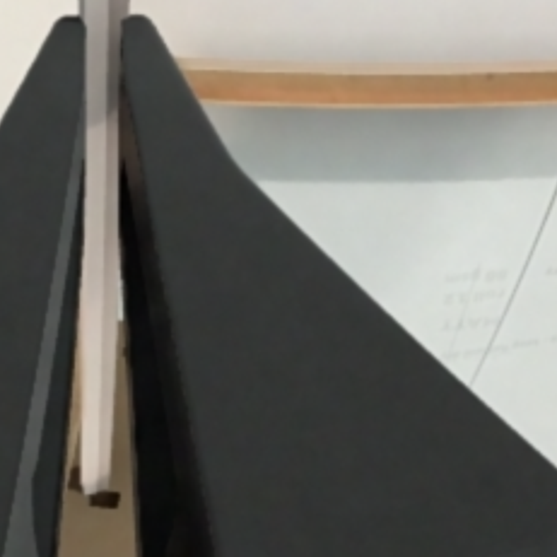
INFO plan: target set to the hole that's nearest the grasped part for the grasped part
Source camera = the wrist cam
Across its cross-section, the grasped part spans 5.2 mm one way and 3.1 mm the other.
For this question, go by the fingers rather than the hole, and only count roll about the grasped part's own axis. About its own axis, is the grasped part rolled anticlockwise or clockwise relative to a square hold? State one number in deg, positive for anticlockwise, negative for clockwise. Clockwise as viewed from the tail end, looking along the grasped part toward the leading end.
15
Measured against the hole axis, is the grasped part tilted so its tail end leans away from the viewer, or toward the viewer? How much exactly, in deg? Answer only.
1° away
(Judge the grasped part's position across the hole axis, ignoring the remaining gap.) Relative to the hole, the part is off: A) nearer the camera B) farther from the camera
B
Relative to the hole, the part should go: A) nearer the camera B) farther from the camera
A
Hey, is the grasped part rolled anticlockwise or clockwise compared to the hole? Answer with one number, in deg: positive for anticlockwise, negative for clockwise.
23
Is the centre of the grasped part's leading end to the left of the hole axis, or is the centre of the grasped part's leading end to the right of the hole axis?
Left
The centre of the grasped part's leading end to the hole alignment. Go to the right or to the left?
Right
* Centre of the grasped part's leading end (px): (95, 486)
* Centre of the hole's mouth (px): (103, 499)
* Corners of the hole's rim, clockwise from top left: (90, 488), (120, 492), (117, 509), (86, 505)
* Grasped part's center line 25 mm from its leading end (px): (96, 440)
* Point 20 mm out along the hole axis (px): (105, 465)
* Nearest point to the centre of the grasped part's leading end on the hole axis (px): (103, 499)
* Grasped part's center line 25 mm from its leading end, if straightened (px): (96, 442)
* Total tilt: 1°
